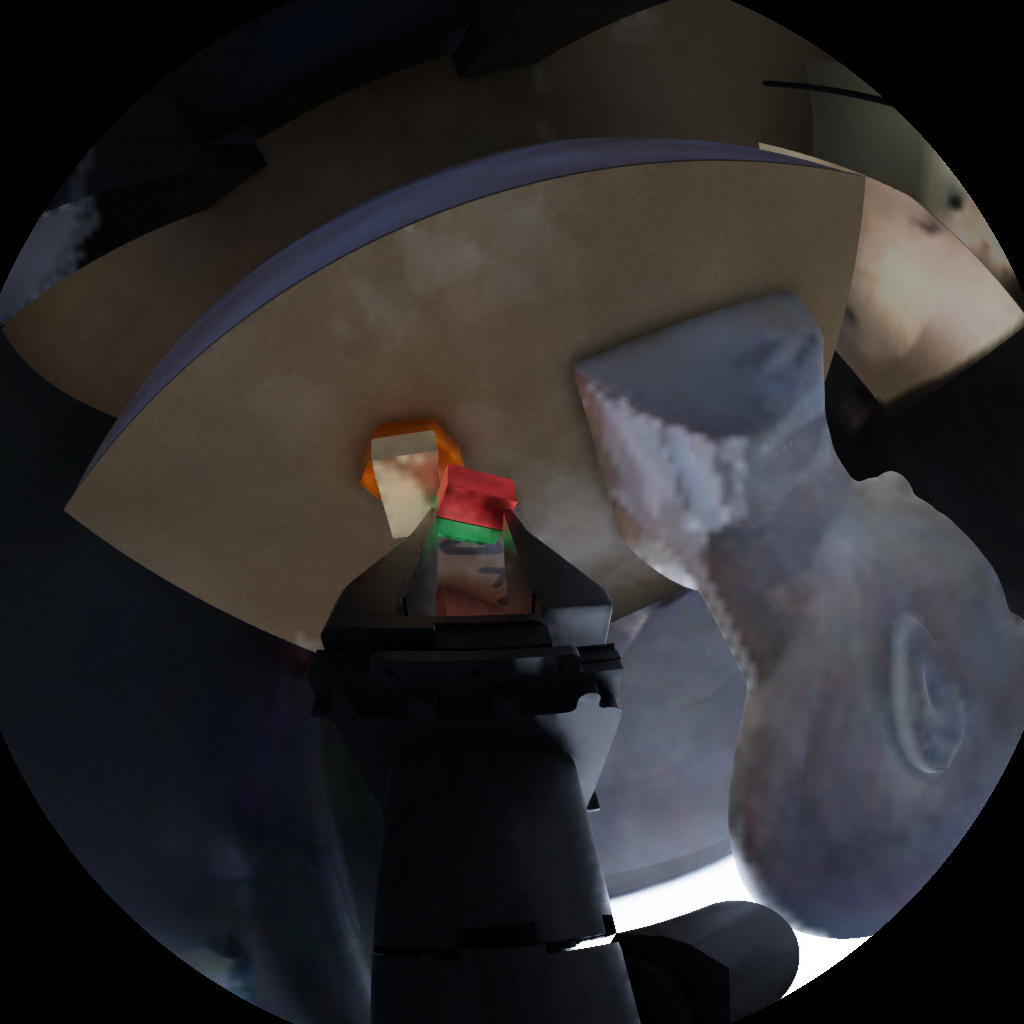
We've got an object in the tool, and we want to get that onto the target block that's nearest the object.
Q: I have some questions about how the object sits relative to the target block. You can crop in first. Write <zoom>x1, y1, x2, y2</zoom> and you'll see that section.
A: <zoom>300, 310, 610, 620</zoom>
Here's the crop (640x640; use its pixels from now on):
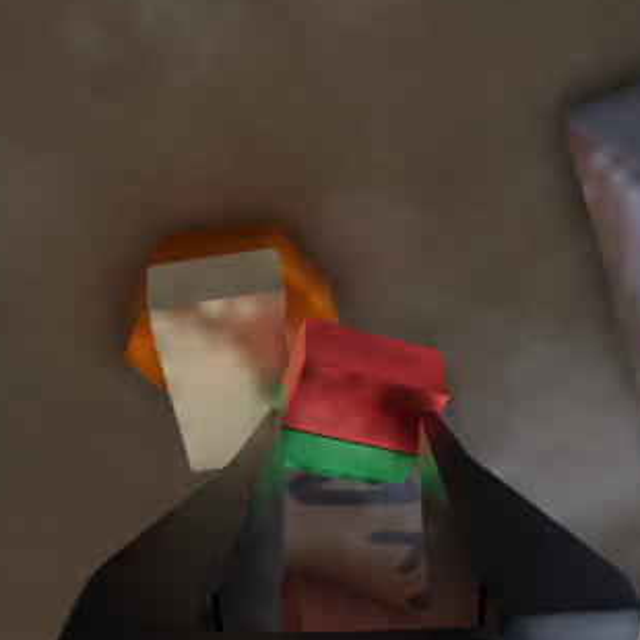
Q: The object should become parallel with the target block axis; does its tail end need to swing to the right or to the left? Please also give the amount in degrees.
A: right, 8°
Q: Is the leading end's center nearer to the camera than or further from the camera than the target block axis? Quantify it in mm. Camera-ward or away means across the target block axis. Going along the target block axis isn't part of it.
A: nearer, 1.7 mm
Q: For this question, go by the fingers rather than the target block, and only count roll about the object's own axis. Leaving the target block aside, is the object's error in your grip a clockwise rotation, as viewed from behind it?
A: Yes
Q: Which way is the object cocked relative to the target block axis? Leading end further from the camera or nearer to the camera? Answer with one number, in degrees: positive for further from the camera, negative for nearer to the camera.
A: 10
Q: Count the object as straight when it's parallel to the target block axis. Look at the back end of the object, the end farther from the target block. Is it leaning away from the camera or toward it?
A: Toward it
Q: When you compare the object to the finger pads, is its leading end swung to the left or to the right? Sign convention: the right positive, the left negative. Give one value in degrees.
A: -2
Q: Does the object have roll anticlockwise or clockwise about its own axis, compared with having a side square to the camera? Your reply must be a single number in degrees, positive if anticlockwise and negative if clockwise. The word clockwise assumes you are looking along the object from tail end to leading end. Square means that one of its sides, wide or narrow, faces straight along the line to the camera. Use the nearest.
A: -21
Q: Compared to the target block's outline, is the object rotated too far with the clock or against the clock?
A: with
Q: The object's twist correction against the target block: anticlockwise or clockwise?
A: The twist correction is anticlockwise.
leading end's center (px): (354, 380)
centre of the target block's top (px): (231, 392)
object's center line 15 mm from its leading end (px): (357, 425)
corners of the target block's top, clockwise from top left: (145, 310), (285, 289), (301, 457), (191, 474)
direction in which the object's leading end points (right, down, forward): [-0.12, -0.67, 0.74]
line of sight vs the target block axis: 48°
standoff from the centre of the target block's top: 4.6 mm
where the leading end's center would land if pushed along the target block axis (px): (350, 366)
